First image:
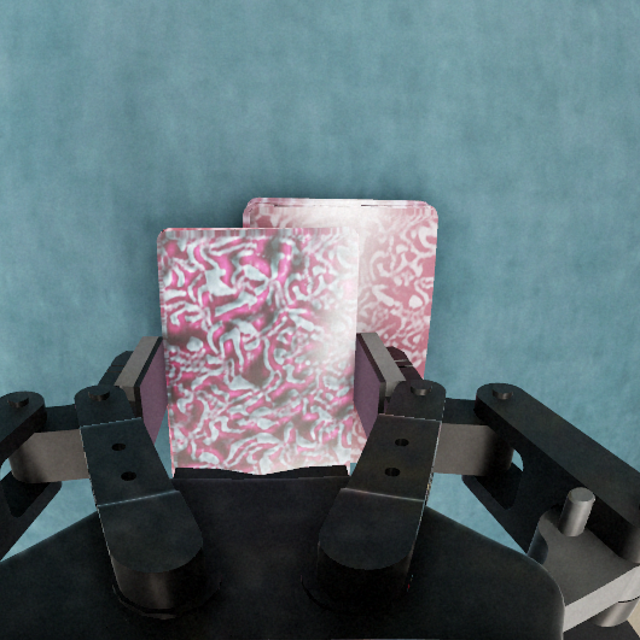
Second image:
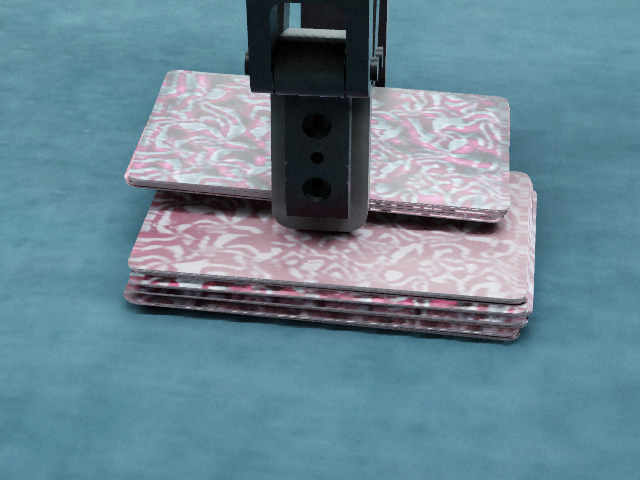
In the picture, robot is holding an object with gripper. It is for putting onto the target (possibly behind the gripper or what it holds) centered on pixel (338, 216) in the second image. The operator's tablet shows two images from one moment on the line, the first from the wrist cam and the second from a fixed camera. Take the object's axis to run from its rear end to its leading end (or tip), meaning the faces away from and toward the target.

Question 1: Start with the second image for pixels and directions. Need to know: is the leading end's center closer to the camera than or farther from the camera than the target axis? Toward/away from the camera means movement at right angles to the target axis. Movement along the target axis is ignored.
Farther
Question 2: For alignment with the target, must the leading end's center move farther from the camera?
No
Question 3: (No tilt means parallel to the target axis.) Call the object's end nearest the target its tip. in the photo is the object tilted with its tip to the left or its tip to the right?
left
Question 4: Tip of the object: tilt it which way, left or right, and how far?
2° to the right
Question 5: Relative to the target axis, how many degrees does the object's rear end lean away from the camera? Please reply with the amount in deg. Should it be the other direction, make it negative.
-1
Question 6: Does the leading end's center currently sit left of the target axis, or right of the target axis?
Left
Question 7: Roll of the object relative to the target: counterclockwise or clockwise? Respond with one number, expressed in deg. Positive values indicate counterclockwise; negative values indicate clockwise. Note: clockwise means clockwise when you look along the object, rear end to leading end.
1
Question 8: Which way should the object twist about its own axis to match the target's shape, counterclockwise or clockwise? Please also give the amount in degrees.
Clockwise, 1 degree
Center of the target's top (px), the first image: (339, 348)
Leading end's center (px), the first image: (259, 373)
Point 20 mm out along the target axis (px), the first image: (349, 374)
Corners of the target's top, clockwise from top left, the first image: (246, 204), (439, 206), (412, 459), (245, 464)
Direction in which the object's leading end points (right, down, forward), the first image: [0.01, -0.09, 1.00]
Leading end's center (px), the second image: (324, 145)
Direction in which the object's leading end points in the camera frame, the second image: [-0.05, 0.85, 0.53]
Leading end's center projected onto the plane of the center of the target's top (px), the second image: (324, 163)
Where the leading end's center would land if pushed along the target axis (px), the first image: (259, 366)
